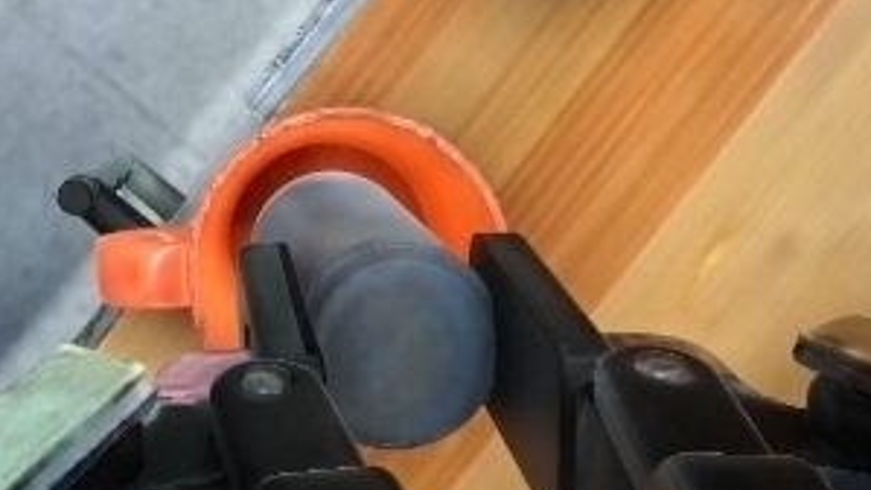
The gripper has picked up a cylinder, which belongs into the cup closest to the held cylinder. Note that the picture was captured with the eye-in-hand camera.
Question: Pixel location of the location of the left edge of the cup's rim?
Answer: (196, 268)
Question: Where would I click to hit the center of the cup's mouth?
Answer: (348, 270)
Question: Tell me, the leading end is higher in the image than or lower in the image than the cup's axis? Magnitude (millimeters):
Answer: higher, 4.6 mm
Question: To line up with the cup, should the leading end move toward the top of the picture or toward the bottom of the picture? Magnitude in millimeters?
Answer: down, 4.6 mm
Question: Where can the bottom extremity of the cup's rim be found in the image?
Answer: (349, 424)
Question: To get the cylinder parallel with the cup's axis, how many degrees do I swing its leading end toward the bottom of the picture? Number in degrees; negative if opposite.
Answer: 6
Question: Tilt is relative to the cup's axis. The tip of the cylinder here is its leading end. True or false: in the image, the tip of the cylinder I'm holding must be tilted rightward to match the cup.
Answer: True
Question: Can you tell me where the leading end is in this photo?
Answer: (330, 251)
